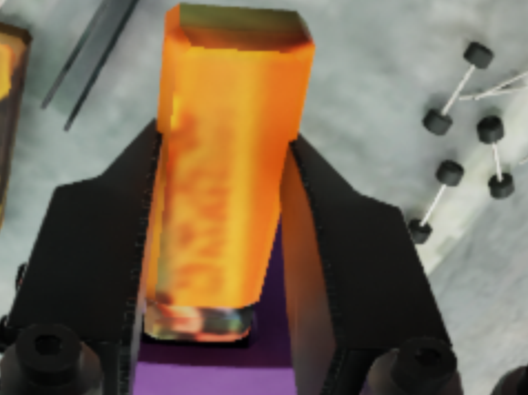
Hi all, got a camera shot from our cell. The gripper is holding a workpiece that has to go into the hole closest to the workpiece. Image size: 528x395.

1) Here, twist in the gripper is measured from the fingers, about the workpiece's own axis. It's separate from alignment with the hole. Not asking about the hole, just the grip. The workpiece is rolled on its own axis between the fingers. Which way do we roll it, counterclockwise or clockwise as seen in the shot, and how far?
Clockwise, 4°
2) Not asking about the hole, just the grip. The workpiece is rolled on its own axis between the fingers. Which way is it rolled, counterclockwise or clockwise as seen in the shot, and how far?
Counterclockwise, 4°
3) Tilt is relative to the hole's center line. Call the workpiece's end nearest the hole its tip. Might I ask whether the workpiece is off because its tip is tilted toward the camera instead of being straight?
No
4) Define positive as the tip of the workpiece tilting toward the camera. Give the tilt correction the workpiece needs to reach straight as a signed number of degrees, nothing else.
10
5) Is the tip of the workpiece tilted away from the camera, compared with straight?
Yes
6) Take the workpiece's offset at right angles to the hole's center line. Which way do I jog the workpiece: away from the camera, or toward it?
away
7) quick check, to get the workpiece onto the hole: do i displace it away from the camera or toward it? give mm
away from the camera, 2.4 mm
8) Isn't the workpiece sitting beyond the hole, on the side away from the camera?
No
